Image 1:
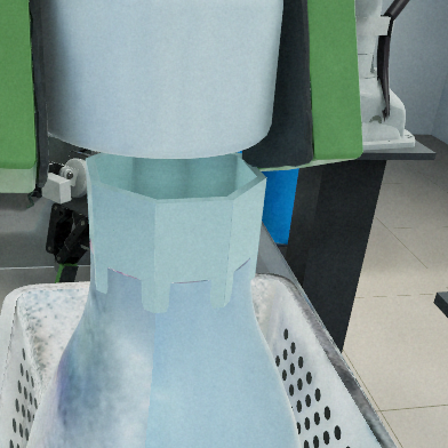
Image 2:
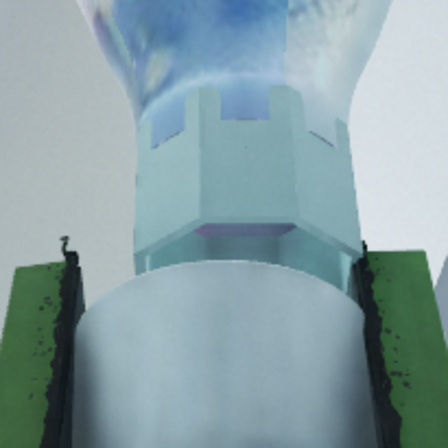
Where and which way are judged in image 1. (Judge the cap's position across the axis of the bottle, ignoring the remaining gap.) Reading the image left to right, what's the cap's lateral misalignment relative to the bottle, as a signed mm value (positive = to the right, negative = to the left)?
-3.1 mm
